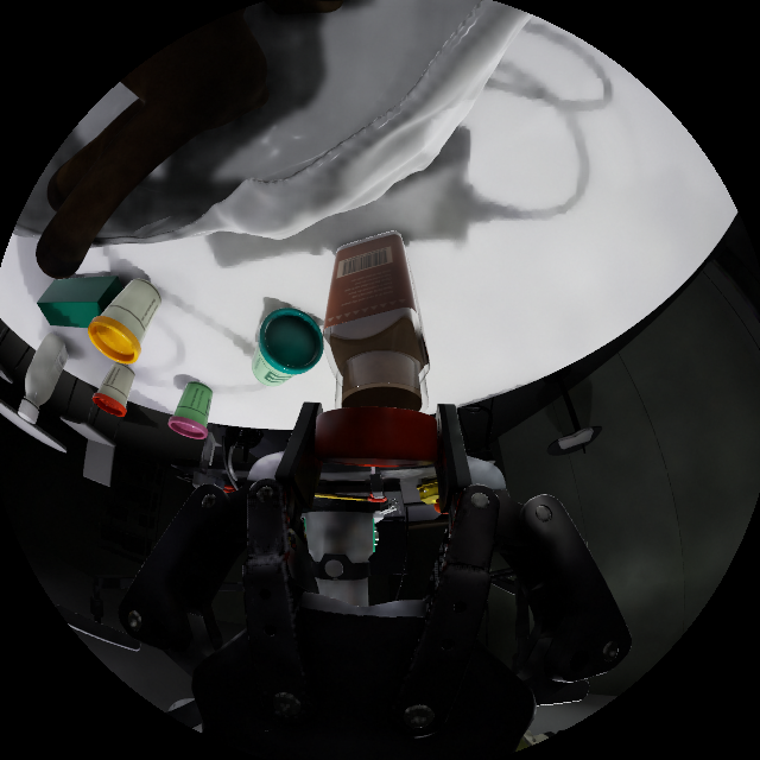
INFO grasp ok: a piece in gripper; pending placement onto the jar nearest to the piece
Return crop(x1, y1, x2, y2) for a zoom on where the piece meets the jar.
crop(290, 340, 510, 560)
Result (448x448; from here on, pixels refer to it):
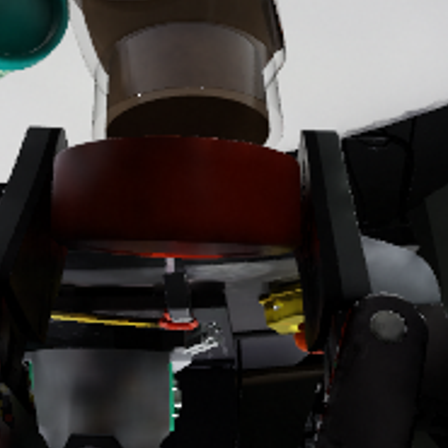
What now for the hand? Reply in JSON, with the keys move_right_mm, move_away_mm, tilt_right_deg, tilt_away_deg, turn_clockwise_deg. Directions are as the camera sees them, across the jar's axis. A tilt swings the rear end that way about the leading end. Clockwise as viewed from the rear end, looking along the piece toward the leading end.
{"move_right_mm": 2.2, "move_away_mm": 5.6, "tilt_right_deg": 3, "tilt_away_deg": -12, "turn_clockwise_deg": 0}
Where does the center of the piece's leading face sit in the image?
[176, 168]
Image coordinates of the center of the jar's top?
[187, 139]
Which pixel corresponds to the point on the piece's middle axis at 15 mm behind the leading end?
[174, 249]
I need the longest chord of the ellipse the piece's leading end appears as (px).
245 px
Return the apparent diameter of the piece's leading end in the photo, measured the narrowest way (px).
55 px
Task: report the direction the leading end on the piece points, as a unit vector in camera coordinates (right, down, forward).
[0.03, -0.93, 0.37]
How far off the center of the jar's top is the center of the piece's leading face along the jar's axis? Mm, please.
8.8 mm
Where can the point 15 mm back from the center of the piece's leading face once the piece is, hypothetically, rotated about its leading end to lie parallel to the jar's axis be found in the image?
[179, 246]
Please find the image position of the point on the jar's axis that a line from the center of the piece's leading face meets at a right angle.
[189, 179]
